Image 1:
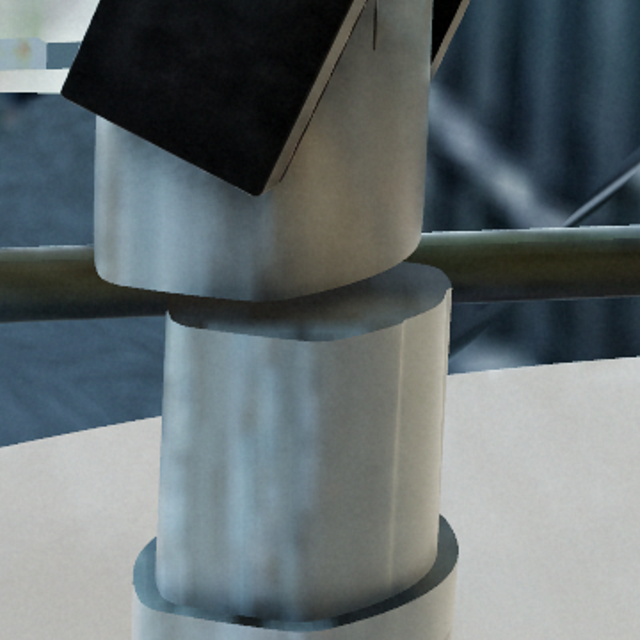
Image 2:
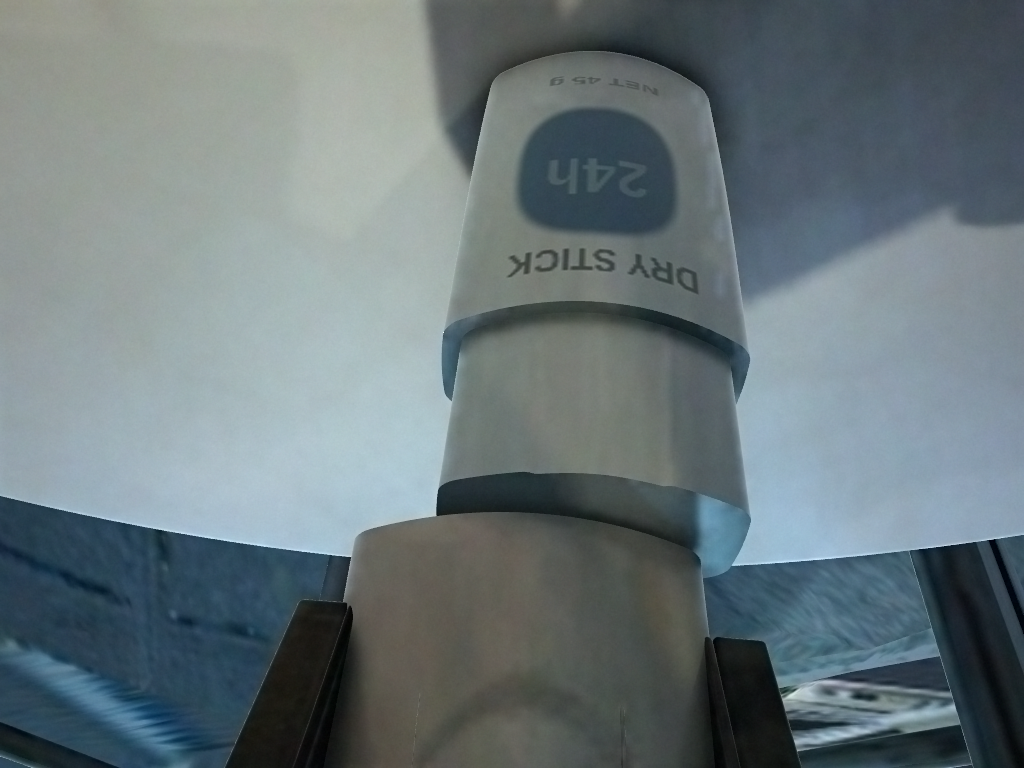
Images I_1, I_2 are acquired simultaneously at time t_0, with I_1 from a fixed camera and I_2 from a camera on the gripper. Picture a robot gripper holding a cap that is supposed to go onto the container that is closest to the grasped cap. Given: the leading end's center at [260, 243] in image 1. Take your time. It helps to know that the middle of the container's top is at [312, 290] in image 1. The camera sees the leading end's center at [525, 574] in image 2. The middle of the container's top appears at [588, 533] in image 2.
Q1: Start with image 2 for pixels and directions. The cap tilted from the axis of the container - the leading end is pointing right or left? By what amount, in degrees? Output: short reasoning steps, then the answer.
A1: Leading end at [525, 574]
20 mm back along its center line: [516, 725]
If it were straight, that would be at [513, 725]
The difference has a component of 3.5 px right
At about 8.5 px/mm, that's 3.5 / 8.5 = 0.4 mm
Its rear end leans asin(0.4 / 20) = 1° that way, so its leading end points left
Final answer: Left, 1°
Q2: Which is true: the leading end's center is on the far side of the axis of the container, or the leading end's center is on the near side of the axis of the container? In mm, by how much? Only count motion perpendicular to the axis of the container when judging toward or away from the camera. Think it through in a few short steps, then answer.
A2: Image 2: leading end at [525, 574], container at [588, 533]
Image 1: leading end at [260, 243], container at [312, 290]
Let g be the gap along the axis, d the offset away from image 2's camera, and s the offset to the right in image 2
s ≈ -8.0 mm
In image 2 it looks 5.8 mm out along the axis: 0.84 g + 0.54 d + 0.02 s = 5.8
In image 1 it looks -5.3 mm across the axis (right is positive): -0.97 d - 0.24 s = -5.3
Solving: g = 2.3 mm, d = 7.4 mm
Final answer: Far side, 7.4 mm
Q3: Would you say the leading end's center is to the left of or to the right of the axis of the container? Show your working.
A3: Leading end at [525, 574], container at [588, 533]
Gap along the axis ≈ 2.3 mm
Pushed straight on, it lands at [526, 559]
Its miss has a component of 60.8 px left
Scale that way ≈ 7.61 px/mm
Offset = 60.8 / 7.61 = 8.0 mm
Final answer: Left
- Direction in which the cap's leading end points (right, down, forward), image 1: [-0.02, 0.95, 0.32]
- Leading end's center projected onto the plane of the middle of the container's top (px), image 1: [259, 266]
